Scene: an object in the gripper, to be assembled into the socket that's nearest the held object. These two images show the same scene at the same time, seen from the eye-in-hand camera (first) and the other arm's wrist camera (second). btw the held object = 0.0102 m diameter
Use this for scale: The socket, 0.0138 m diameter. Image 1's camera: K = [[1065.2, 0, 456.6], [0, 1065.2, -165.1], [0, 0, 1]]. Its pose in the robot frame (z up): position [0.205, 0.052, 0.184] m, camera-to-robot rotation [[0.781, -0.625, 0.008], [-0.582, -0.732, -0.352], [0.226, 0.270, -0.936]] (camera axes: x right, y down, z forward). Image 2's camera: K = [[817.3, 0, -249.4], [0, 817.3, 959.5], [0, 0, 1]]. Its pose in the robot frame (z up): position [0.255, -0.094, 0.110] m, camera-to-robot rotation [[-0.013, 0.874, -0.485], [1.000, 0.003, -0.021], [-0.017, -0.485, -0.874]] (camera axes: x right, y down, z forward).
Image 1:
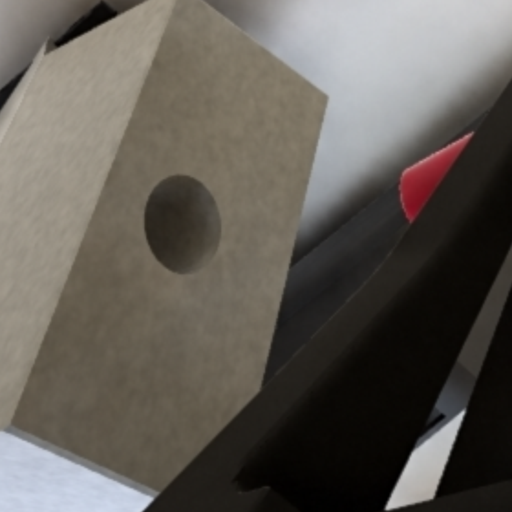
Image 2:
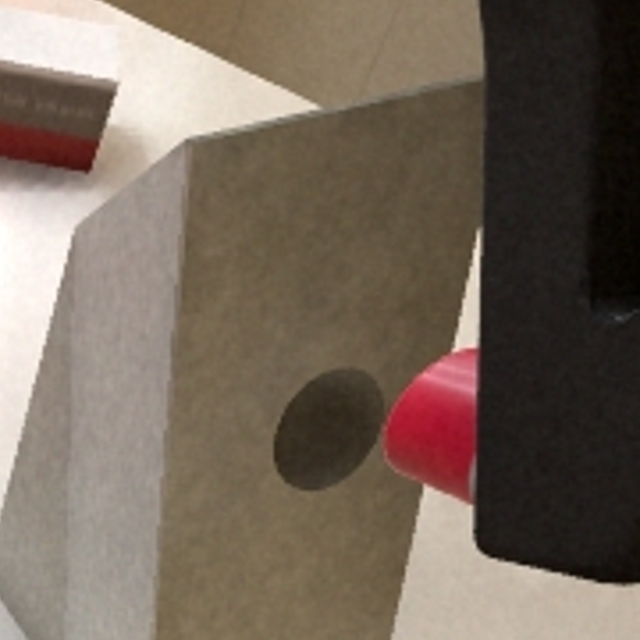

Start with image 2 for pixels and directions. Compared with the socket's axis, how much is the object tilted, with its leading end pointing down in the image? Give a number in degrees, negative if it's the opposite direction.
-13

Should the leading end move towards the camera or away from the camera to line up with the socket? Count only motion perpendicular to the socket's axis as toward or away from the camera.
away

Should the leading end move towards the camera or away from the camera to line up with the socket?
away
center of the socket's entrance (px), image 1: (183, 223)
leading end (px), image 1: (414, 211)
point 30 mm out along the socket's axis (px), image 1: (333, 168)
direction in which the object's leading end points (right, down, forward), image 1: [-0.80, 0.53, 0.28]
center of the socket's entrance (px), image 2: (328, 431)
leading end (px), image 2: (434, 411)
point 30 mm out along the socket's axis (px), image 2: (509, 414)
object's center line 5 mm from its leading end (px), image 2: (467, 422)
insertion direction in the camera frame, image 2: [0.00, -0.50, 0.86]
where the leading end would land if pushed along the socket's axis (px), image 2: (243, 431)
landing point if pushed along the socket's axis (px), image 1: (235, 269)

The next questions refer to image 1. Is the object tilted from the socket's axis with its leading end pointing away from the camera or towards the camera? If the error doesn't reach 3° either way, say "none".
towards
